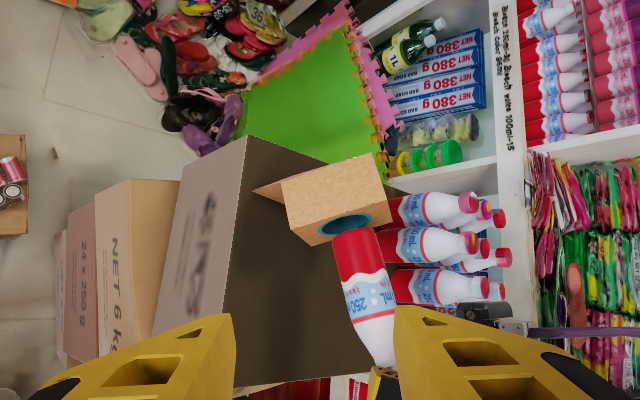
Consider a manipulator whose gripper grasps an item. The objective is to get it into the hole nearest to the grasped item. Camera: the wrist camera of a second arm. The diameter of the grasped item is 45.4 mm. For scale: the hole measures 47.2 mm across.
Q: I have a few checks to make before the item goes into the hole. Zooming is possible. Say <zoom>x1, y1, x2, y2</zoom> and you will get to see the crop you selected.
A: <zoom>230, 150, 480, 400</zoom>
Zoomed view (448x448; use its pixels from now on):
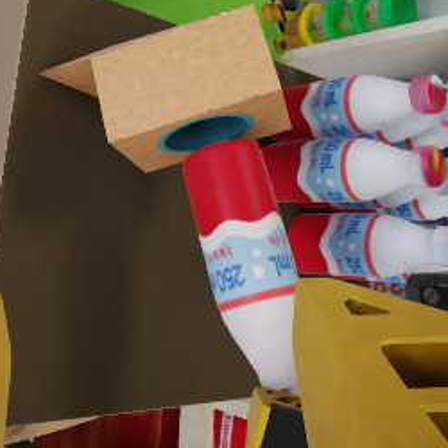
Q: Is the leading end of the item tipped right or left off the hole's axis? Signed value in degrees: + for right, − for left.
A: +0.3
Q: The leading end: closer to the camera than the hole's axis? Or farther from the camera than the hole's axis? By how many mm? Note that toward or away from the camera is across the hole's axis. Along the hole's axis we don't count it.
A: Unclear from this view: somewhere between 8.0 mm farther and 21.0 mm farther. A closer look or another angle would help.
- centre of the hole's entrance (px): (205, 134)
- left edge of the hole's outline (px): (164, 145)
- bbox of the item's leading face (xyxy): [182, 136, 256, 164]
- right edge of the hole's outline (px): (247, 122)
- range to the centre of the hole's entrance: 36.7 cm
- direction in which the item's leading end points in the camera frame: [-0.22, -0.90, 0.38]
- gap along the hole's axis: 7.8 mm
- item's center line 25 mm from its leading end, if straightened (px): (231, 193)
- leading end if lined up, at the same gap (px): (209, 147)
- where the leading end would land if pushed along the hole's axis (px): (215, 138)
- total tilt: 1.3 degrees
